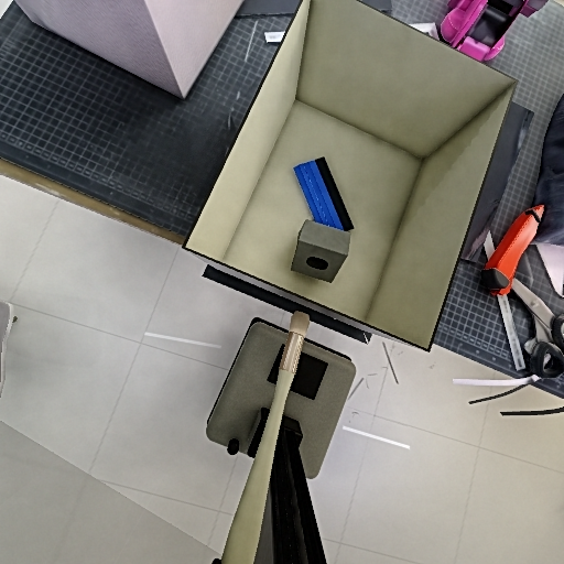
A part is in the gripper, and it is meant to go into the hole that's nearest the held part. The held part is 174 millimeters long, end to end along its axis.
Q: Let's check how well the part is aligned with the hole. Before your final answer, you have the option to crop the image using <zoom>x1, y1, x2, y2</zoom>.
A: <zoom>200, 200, 390, 390</zoom>
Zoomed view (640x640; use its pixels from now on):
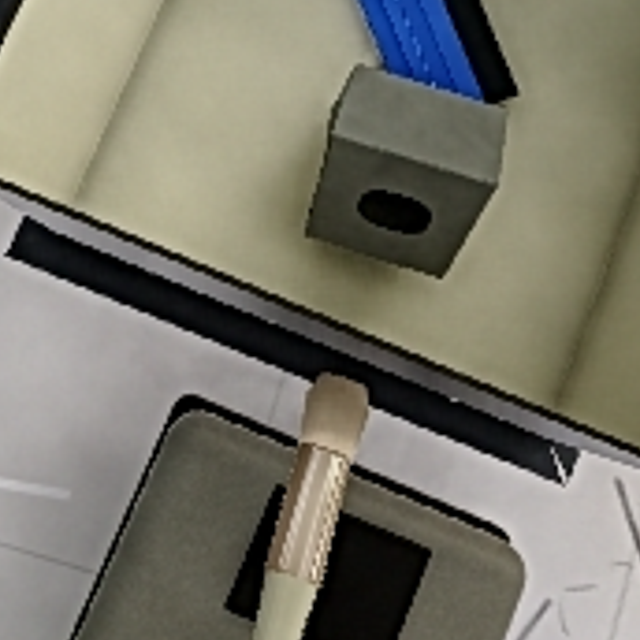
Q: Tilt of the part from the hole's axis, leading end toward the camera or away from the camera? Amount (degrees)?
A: away, 2°
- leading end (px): [343, 383]
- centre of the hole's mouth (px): [394, 212]
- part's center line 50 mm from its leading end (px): [289, 586]
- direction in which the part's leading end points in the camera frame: [0.28, -0.74, 0.61]
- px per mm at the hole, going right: 3.4
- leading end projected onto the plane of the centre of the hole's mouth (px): [386, 214]
